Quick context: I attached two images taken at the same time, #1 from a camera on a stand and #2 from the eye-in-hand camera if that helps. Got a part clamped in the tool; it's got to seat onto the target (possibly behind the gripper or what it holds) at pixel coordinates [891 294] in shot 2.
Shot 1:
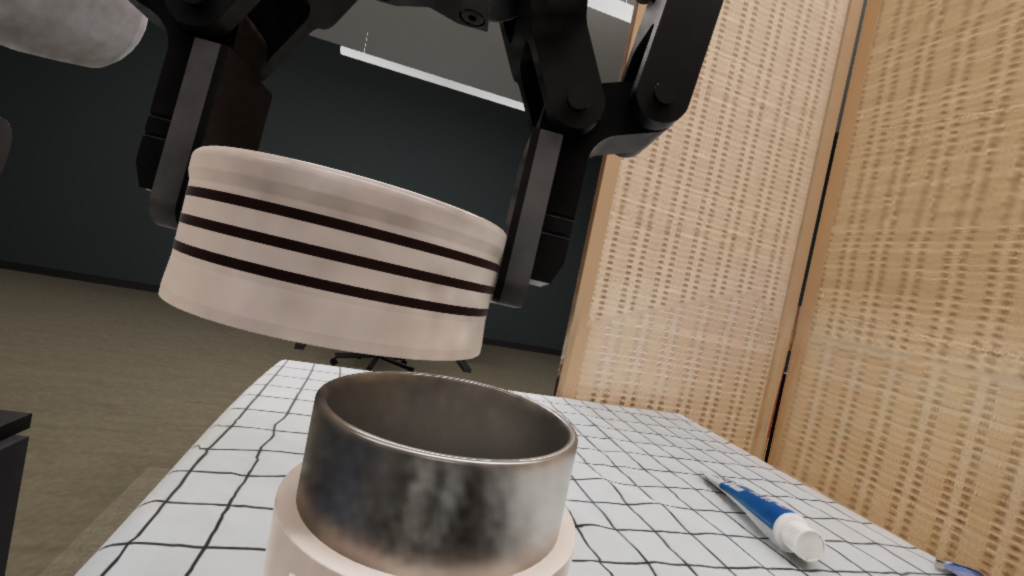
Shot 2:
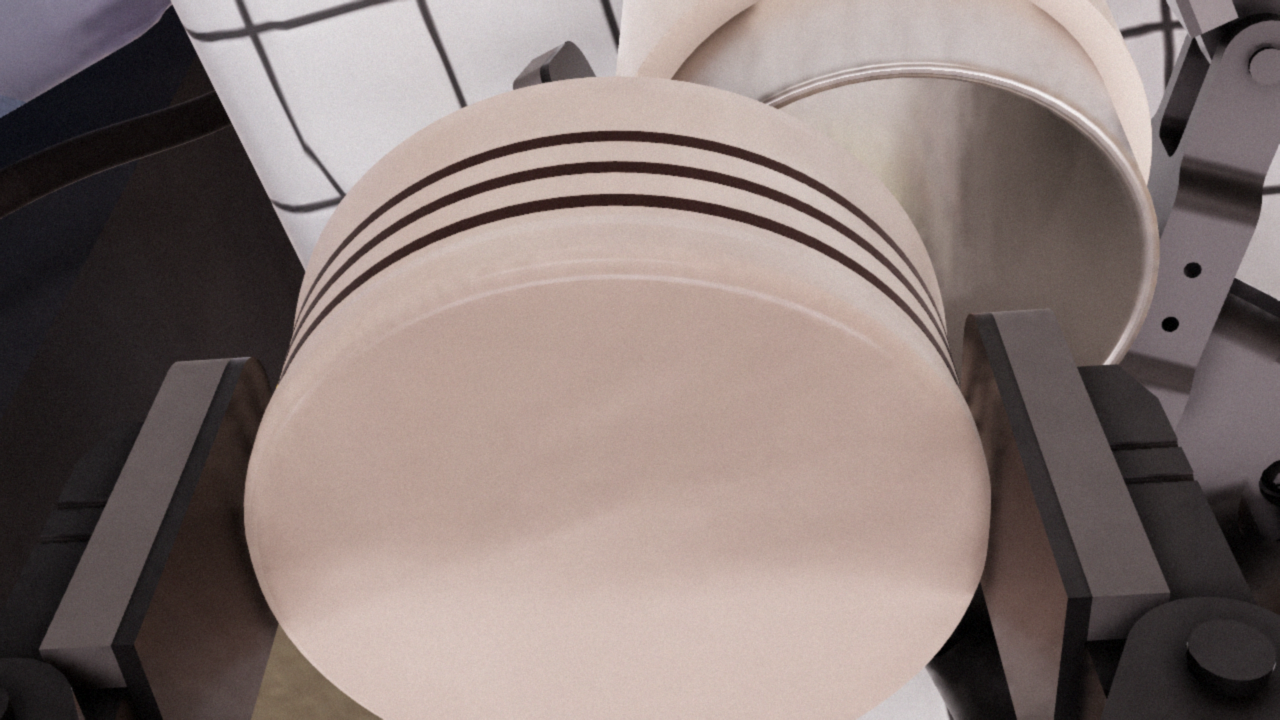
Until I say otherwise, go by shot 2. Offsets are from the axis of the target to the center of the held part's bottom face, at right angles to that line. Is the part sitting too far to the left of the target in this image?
Yes
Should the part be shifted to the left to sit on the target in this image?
No
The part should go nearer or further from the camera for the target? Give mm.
Further, 3 mm.
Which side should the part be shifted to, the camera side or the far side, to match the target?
The far side, 3 mm.
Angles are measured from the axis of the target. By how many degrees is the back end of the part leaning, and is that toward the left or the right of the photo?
2.1°, toward the right.
